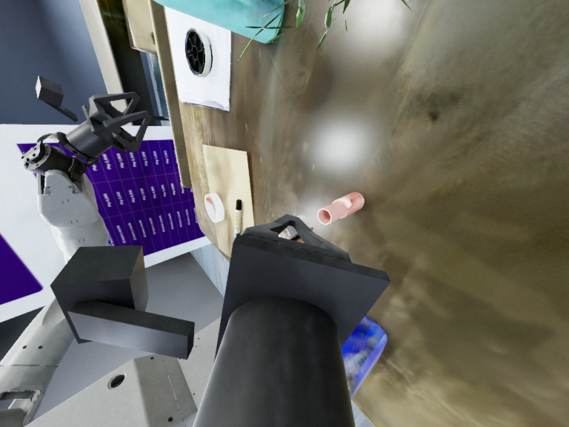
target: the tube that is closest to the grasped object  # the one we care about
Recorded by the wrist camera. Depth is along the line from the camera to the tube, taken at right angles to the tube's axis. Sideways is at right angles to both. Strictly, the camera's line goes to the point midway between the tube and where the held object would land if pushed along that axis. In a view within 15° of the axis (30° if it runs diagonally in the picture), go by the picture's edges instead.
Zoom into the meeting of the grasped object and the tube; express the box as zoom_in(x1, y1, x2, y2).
zoom_in(250, 180, 350, 280)
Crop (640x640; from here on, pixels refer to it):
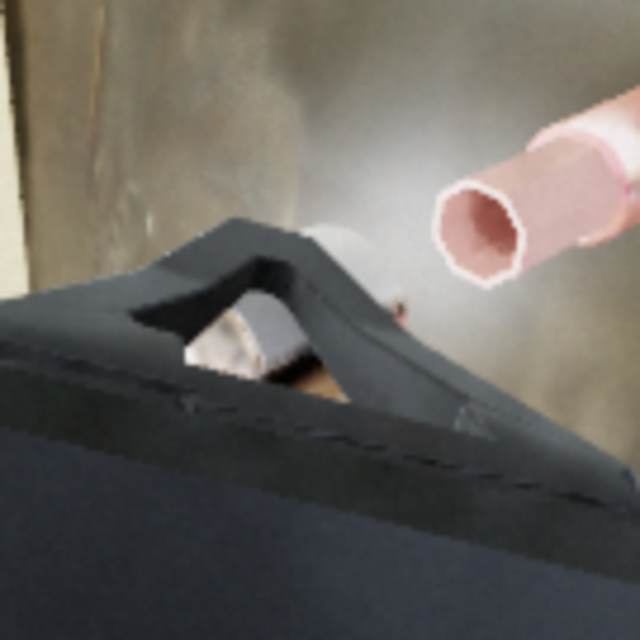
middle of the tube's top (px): (477,233)
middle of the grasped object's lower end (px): (340,301)
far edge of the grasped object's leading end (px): (288,327)
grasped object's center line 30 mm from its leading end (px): (221,358)
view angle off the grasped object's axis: 40 degrees
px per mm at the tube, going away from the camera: 4.3
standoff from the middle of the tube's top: 35.8 mm
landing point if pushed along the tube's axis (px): (469,236)
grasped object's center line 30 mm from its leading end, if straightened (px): (207,367)
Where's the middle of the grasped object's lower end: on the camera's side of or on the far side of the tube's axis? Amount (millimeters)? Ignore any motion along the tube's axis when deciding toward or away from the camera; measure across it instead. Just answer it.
far side, 1.9 mm
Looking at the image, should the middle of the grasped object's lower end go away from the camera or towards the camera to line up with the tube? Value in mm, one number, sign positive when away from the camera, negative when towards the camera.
-1.9
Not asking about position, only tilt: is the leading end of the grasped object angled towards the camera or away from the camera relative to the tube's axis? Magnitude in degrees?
away, 7 degrees
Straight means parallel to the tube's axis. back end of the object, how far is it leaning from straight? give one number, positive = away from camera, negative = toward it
-7°
